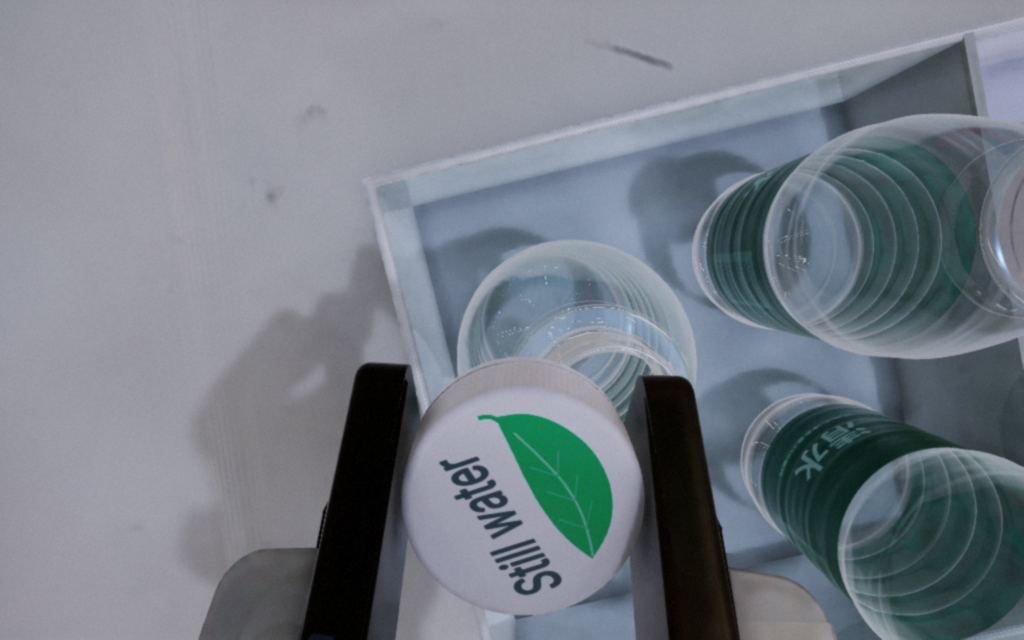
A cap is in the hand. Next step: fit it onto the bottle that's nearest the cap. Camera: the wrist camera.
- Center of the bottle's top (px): (612, 420)
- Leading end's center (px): (521, 462)
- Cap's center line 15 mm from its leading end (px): (523, 505)
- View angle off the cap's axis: 21°
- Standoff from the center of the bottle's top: 4.5 mm
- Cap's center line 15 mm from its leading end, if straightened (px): (522, 496)
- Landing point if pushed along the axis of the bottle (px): (521, 453)
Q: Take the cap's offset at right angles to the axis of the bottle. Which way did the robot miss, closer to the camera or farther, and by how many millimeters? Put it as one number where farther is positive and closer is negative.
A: +1.0 mm
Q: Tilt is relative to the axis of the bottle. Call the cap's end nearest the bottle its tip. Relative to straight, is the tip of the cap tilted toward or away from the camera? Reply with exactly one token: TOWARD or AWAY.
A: TOWARD
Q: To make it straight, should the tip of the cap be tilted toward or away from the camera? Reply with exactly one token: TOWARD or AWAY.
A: AWAY
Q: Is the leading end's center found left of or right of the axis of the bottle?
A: Left
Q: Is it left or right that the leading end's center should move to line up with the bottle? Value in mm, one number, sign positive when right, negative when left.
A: 15.2
